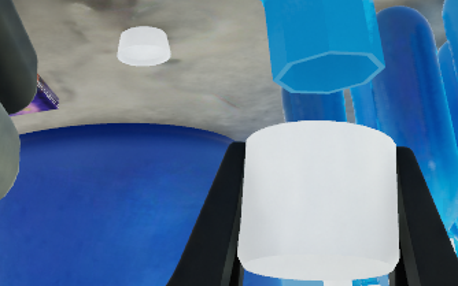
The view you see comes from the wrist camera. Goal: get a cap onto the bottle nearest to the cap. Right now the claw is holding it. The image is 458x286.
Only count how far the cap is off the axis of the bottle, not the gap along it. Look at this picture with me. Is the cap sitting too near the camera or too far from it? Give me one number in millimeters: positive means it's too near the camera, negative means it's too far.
+7 mm
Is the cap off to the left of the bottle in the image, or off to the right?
It's off to the left.
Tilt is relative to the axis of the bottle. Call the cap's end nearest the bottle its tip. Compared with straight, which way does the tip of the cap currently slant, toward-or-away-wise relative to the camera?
Away from the camera
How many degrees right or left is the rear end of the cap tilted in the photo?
8° left.
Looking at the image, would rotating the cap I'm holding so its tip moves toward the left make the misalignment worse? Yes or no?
No
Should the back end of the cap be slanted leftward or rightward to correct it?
It should be slanted rightward.
